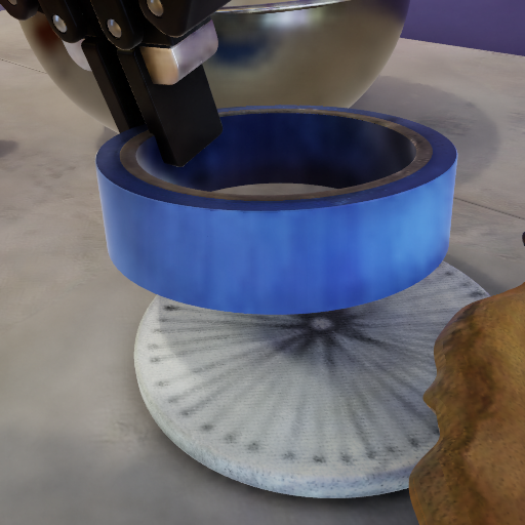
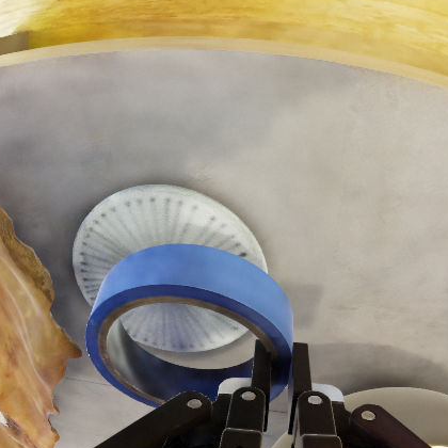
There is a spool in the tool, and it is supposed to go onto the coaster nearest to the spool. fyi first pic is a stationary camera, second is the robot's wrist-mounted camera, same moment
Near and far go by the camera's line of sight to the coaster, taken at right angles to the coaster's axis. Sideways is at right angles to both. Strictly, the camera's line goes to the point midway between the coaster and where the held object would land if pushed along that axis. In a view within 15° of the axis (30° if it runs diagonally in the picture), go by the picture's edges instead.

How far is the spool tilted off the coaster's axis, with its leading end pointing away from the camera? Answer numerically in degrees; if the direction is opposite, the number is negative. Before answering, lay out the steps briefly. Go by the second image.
If it were straight, the spool would be seen about 45° from end-on
It's seen about 49° from end-on
Its back end leans 49 - 45 = 4° away from the camera, so its leading end points towards the camera
Answer: -4
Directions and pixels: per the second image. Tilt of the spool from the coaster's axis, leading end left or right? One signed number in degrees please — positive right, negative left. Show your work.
Leading end at (193, 322)
20 mm back along its center line: (186, 356)
If it were straight, that would be at (184, 353)
The difference has a component of 3.5 px right
At about 2.25 px/mm, that's 3.5 / 2.25 = 1.6 mm
Its back end leans asin(1.6 / 20) = 5° that way, so its leading end points left
Answer: -5
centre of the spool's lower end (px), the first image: (277, 227)
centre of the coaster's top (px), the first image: (321, 324)
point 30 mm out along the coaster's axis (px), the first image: (323, 231)
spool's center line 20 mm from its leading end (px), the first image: (276, 159)
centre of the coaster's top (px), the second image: (164, 282)
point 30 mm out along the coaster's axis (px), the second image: (147, 322)
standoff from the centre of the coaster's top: 21.8 mm
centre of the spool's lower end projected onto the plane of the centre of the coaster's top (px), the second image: (202, 294)
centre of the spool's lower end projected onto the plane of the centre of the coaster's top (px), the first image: (278, 290)
